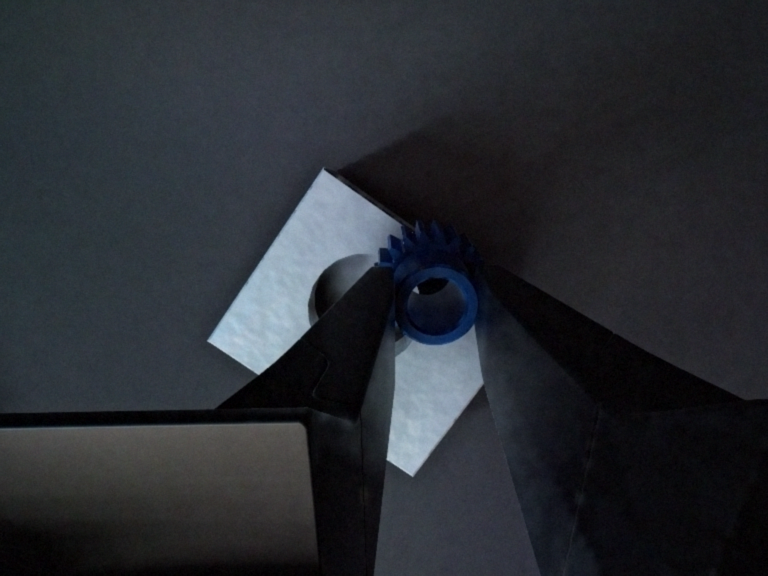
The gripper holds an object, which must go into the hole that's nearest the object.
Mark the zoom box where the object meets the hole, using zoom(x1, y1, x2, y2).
zoom(190, 30, 610, 450)
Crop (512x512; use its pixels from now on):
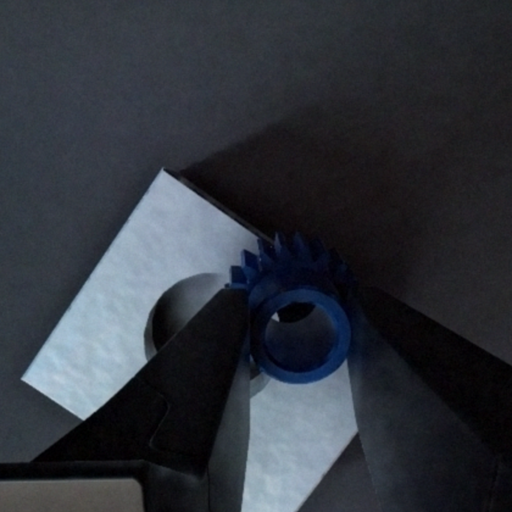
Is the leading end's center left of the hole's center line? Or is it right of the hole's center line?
Right
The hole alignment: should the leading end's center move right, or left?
Left
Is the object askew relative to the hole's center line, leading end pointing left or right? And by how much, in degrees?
Left, 1 deg
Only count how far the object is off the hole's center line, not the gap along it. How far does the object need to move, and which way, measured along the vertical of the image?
9 mm toward the bottom
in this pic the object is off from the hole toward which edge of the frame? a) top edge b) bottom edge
a
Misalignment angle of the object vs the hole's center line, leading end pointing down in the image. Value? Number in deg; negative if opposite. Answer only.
-10
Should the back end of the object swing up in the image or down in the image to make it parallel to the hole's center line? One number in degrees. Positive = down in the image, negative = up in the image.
-10
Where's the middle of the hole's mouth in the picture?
(213, 342)
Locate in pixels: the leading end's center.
(288, 294)
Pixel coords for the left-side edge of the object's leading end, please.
(223, 294)
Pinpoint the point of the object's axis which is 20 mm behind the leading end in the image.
(299, 336)
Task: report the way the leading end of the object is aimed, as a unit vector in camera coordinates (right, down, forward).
[-0.01, -0.33, 0.94]
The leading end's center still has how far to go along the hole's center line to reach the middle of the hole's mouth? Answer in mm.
Unclear when looking along the axis: about 0 to 13 mm. A side view would settle it.
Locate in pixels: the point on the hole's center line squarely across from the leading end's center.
(212, 346)
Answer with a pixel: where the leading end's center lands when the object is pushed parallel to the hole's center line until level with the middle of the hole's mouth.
(287, 291)
